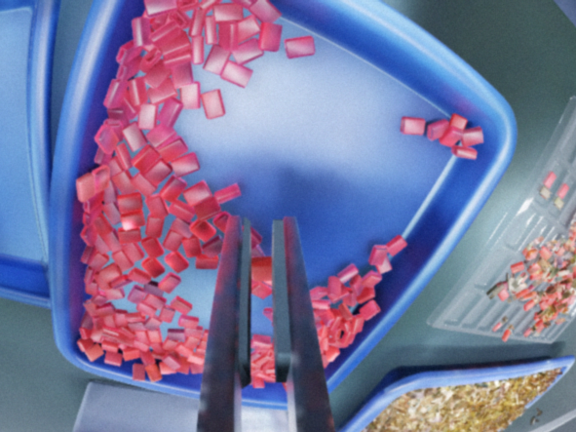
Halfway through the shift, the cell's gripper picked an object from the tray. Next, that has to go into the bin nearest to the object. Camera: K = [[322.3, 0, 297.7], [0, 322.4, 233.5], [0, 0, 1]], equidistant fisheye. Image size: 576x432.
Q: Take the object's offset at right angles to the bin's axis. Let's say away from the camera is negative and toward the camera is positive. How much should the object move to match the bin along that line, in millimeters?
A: -21.9 mm

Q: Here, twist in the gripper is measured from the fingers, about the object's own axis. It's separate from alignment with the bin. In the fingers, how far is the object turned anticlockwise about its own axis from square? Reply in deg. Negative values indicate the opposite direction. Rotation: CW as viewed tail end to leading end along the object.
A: 2

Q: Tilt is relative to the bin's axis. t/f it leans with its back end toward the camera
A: false

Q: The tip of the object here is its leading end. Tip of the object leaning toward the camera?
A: Yes

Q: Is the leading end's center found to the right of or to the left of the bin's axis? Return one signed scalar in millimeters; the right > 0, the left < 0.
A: 5.2

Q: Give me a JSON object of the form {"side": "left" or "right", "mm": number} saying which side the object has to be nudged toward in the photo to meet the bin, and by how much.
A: {"side": "left", "mm": 5.2}

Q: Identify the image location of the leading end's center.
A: (262, 263)

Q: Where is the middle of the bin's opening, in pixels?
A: (250, 271)

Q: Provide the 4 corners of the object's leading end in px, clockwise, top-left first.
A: (250, 255), (274, 254), (274, 270), (252, 270)

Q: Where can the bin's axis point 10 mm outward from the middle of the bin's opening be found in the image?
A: (251, 286)

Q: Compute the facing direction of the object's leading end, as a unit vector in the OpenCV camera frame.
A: [-0.05, -0.83, 0.55]

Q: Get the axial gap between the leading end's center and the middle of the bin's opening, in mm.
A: 23.3 mm

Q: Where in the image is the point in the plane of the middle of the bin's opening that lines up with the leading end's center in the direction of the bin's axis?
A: (259, 228)
